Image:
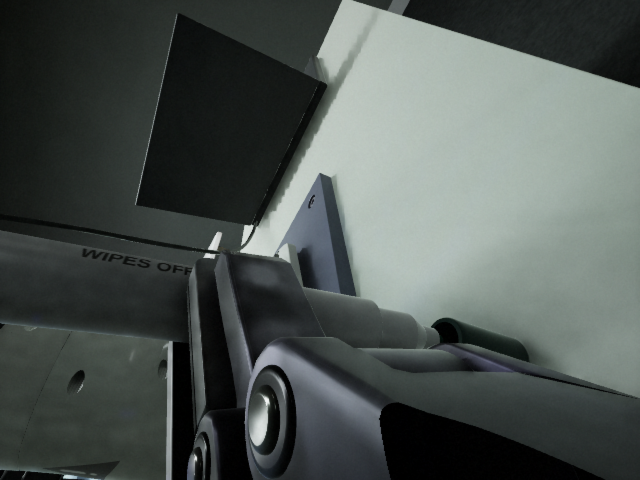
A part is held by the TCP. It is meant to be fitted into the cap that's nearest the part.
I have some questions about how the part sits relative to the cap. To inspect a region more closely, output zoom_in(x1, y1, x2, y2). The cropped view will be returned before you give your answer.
zoom_in(370, 270, 540, 440)
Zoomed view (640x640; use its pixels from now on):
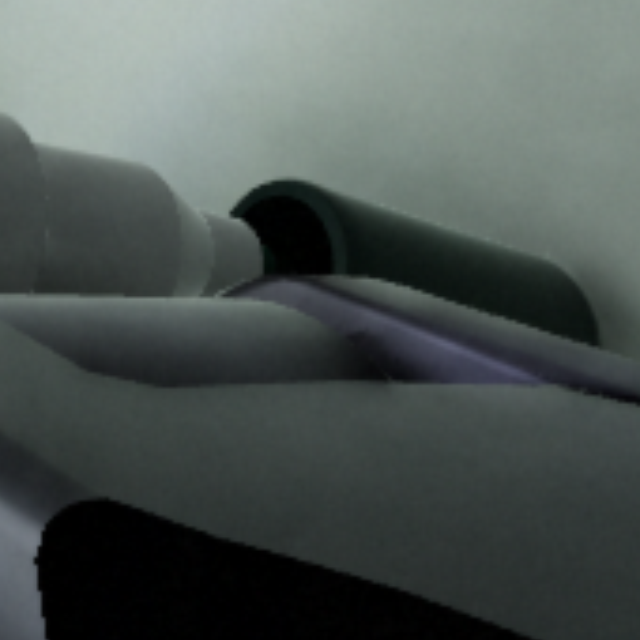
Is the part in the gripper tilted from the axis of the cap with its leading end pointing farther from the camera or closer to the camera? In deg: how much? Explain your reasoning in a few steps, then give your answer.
If it were straight, the part would be seen about 47° from end-on
It's seen about 44° from end-on
Its rear end leans 47 - 44 = 3° closer to the camera, so its leading end points farther from the camera
Answer: Farther, 3 degrees
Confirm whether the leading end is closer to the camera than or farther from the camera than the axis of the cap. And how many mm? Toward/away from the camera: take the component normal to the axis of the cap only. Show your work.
Leading end at (268, 266), cap at (275, 270)
Gap along the axis ≈ 6.5 mm
Pushed straight in, it lands at (324, 281)
Its miss has a component of 51.3 px closer to the camera
Scale that way ≈ 8.42 px/mm
Offset = 51.3 / 8.42 = 6.1 mm
Answer: Closer, 6.1 mm
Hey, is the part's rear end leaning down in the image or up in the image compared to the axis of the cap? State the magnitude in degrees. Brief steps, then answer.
Leading end at (268, 266)
20 mm back along its center line: (83, 238)
If it were straight, that would be at (78, 214)
The difference has a component of 22.0 px down in the image
At about 12.68 px/mm, that's 22.0 / 12.68 = 1.7 mm
Its rear end leans asin(1.7 / 20) = 5° that way, so its leading end points up in the image
Answer: Down, 5 degrees
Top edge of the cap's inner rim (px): (288, 195)
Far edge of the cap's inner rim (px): (223, 256)
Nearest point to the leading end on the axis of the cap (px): (219, 255)
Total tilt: 6 degrees
